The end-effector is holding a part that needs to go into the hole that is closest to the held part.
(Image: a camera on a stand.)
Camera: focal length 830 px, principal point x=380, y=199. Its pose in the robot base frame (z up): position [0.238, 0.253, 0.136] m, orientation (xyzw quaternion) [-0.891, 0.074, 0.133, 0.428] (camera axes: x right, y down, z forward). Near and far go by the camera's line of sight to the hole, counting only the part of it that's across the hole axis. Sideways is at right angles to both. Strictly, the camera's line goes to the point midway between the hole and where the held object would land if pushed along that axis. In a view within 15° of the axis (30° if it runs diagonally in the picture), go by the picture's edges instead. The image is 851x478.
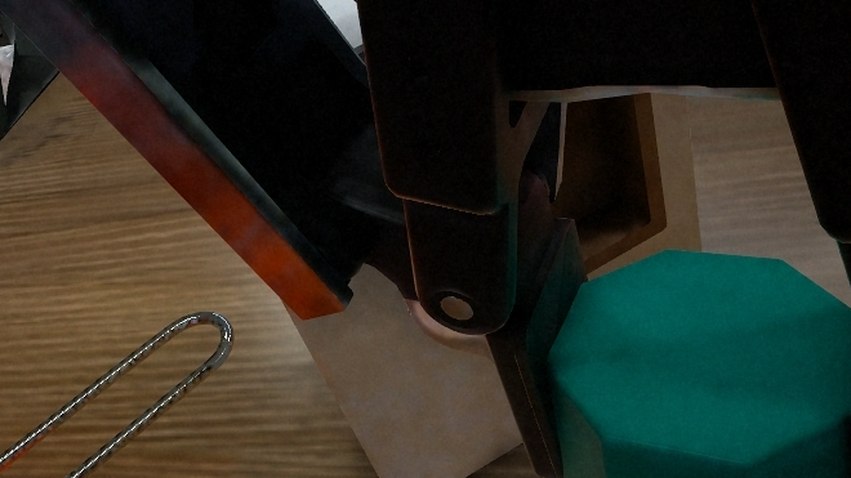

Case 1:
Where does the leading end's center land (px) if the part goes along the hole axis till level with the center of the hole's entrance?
x=525, y=258
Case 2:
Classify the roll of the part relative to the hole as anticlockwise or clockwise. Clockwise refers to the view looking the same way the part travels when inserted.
Clockwise
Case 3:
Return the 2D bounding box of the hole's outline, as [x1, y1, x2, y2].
[421, 35, 651, 319]
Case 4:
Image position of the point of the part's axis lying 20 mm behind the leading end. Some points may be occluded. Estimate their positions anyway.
x=711, y=452
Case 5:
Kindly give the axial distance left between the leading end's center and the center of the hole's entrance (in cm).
3.22 cm
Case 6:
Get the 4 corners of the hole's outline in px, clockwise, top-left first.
x=421, y=143, x=624, y=35, x=651, y=222, x=482, y=319
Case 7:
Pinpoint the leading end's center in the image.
x=632, y=365
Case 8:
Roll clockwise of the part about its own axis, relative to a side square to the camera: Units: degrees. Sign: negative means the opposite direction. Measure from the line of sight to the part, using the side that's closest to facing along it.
25.5
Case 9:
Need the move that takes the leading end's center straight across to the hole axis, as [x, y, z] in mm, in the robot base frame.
[7.4, 3.2, 12.9]
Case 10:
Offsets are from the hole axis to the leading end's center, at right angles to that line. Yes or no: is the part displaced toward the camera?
No
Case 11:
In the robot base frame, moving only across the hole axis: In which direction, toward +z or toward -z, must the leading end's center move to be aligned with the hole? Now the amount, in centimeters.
+z, 1.29 cm
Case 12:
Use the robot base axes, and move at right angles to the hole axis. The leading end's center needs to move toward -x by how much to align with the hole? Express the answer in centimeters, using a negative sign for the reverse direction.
-0.74
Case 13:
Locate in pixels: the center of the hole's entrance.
x=548, y=187
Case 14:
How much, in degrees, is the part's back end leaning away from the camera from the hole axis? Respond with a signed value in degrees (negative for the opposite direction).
-7.0
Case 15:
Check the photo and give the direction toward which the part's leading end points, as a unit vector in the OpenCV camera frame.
[-0.29, -0.43, 0.85]
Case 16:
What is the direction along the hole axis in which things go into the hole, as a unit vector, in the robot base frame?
[-0.39, 0.92, 0.00]
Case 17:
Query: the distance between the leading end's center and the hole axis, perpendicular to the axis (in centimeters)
1.53 cm
